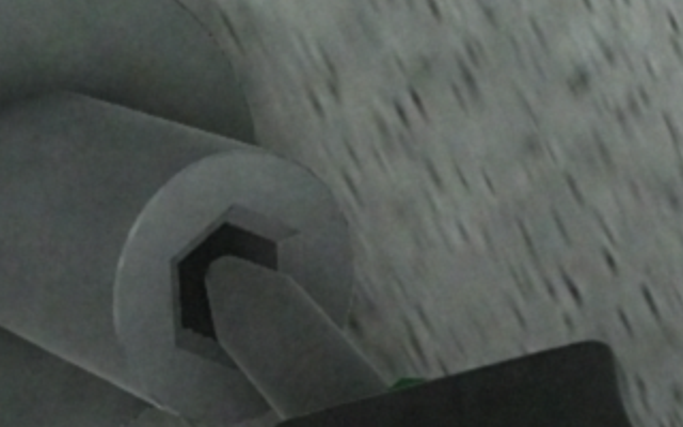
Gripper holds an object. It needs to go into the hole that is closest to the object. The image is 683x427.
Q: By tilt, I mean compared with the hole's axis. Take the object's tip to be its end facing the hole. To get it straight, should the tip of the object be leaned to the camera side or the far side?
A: Lean it 2° to the camera side.
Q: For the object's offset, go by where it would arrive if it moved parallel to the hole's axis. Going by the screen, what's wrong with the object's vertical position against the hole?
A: It's high
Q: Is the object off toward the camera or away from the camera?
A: toward the camera
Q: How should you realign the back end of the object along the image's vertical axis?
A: Tilt it up
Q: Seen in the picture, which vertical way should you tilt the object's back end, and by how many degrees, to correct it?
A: Up, 15°
